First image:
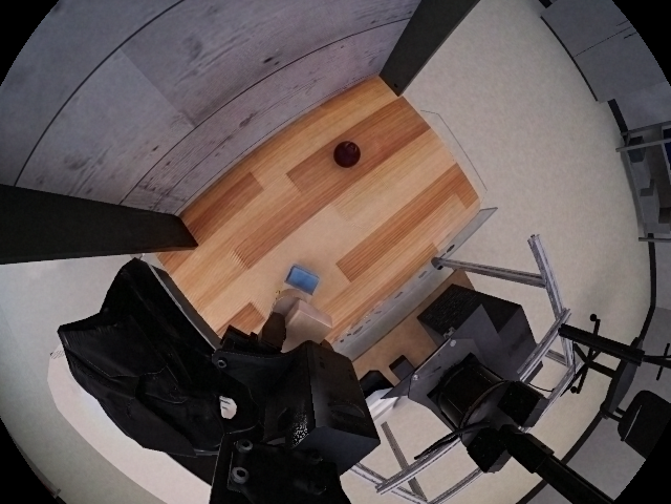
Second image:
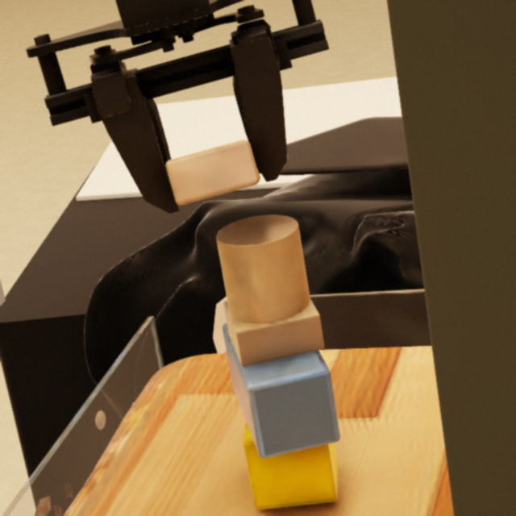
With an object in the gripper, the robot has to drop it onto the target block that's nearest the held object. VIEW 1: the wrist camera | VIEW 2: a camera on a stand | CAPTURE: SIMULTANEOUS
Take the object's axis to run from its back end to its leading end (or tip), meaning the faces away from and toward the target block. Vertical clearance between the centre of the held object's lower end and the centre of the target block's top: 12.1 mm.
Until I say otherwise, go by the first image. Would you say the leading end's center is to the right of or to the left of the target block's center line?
right
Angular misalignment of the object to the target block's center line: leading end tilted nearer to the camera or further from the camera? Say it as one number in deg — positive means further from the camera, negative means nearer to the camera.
-18.3
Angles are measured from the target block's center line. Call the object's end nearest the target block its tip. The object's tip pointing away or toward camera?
toward
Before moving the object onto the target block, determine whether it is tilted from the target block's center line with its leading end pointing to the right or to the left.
right
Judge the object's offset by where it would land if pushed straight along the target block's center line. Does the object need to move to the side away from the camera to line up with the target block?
No
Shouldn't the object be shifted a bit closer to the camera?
Yes
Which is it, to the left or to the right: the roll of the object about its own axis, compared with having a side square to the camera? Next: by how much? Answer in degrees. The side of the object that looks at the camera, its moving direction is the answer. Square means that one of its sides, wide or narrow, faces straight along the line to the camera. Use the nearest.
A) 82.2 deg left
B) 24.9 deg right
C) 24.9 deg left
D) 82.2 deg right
B
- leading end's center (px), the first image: (294, 334)
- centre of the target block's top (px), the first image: (290, 313)
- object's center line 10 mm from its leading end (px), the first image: (293, 342)
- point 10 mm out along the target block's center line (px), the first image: (290, 316)
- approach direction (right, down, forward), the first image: [-0.14, -0.06, 0.99]
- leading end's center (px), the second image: (221, 193)
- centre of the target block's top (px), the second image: (257, 229)
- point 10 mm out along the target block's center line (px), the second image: (252, 202)
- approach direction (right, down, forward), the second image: [0.16, 0.92, 0.36]
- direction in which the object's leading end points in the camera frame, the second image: [0.27, 0.96, 0.06]
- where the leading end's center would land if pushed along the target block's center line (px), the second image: (227, 225)
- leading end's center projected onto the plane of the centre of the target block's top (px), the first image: (295, 328)
